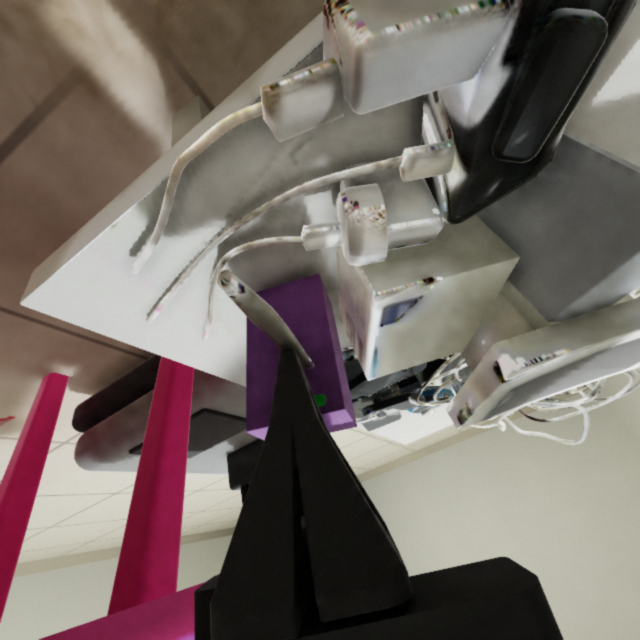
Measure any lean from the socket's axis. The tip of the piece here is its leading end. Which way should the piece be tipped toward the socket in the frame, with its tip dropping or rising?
dropping

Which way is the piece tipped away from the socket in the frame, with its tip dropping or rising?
rising

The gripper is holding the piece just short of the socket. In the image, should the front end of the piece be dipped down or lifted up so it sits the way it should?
down

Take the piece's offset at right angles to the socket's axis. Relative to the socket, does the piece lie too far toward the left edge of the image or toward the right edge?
It lies too far toward the left edge.

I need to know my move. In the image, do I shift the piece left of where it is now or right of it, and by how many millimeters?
Right of it, 3 mm

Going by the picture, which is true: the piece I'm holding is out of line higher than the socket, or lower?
higher

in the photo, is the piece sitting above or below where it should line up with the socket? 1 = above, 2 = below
1

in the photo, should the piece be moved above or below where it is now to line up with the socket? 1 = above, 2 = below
2
